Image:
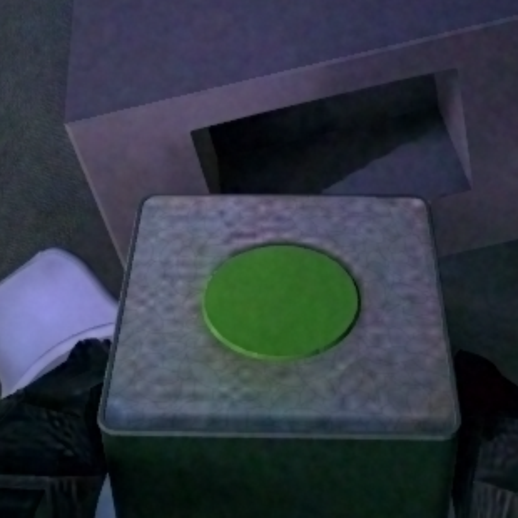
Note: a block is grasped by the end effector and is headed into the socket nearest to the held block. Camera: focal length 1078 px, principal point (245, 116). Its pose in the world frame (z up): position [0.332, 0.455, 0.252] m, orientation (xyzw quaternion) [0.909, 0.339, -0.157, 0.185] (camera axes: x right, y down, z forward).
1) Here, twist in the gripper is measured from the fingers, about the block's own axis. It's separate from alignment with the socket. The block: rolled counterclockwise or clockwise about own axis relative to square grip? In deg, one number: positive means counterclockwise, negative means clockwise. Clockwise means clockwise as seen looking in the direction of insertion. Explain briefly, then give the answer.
Across its leading end, its midline runs from (147, 253) to (422, 255)
Square in the fingers, that would run from (146, 245) to (421, 263)
So it's rolled about 5° counterclockwise
Answer: +5
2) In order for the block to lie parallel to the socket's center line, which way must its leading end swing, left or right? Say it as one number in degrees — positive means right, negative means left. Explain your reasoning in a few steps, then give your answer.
Leading end at (283, 254)
30 mm back along its center line: (280, 437)
If it were straight, that would be at (315, 436)
The difference has a component of 34.2 px left
At about 8.85 px/mm, that's 34.2 / 8.85 = 3.9 mm
Its back end leans asin(3.9 / 30) = 7° that way, so its leading end points right
Answer: -7
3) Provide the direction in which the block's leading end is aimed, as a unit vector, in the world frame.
[-0.49, 0.07, -0.87]
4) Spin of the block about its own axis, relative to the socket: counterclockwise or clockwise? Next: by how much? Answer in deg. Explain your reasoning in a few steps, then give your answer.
Across its leading end, its midline runs from (147, 253) to (422, 255)
Matched to the socket, that would run from (152, 272) to (421, 235)
So it's rolled about 11° clockwise
Answer: 11° clockwise
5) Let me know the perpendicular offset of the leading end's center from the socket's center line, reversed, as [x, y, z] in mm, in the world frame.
[6.7, 6.0, -4.8]
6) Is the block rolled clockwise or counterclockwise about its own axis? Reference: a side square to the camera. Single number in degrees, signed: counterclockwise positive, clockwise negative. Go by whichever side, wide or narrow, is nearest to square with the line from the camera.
+1
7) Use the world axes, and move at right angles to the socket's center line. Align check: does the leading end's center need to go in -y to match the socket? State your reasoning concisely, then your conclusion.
Move right ≈ 10.1 mm, along [0.57, 0.71, -0.41]
Move away from the camera ≈ 1.6 mm, along [0.58, -0.70, -0.42]
y: 10.1 × 0.71 + 1.6 × -0.7 = 6.1 mm
Answer: no
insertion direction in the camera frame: [-0.09, -0.58, 0.81]
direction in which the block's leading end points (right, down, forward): [0.04, -0.58, 0.81]
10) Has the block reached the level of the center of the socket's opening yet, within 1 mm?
no
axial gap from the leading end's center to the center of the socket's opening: 19.1 mm
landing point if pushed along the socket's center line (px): (268, 167)
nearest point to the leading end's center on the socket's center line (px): (358, 247)
